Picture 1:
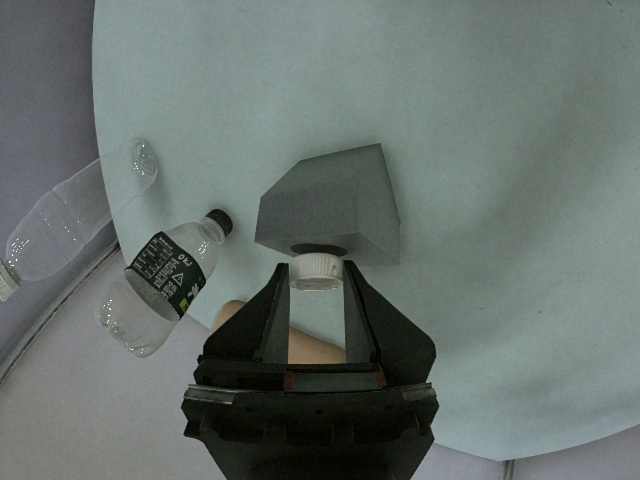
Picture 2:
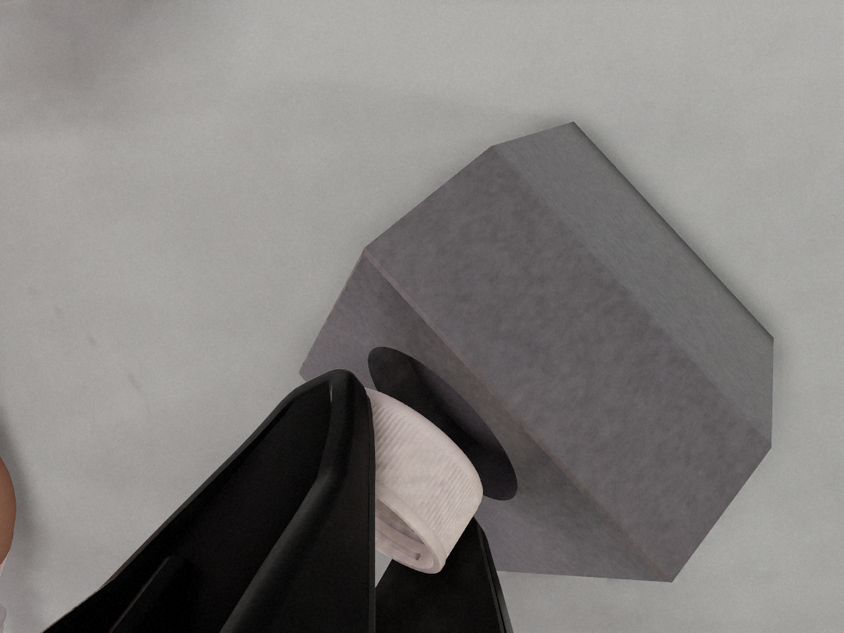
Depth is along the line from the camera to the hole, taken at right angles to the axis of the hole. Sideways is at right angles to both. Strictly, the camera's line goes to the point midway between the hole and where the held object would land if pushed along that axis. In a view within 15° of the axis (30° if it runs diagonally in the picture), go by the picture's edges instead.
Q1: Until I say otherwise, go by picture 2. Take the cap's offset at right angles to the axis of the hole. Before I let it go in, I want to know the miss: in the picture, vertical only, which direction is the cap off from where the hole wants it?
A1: Up

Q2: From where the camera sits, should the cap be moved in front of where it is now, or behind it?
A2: behind

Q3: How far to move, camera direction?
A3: 1.1 mm away from the camera.

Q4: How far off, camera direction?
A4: 1.1 mm too close to the camera.

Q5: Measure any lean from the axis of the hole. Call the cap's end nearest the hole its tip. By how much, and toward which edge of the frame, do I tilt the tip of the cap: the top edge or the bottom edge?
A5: 9° toward the bottom edge

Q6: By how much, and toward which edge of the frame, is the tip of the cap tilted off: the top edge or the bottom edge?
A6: 9° toward the top edge

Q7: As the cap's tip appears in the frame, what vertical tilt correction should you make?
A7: Tip tilted down

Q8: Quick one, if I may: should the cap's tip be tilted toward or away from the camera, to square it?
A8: Toward

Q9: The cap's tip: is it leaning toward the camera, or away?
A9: away
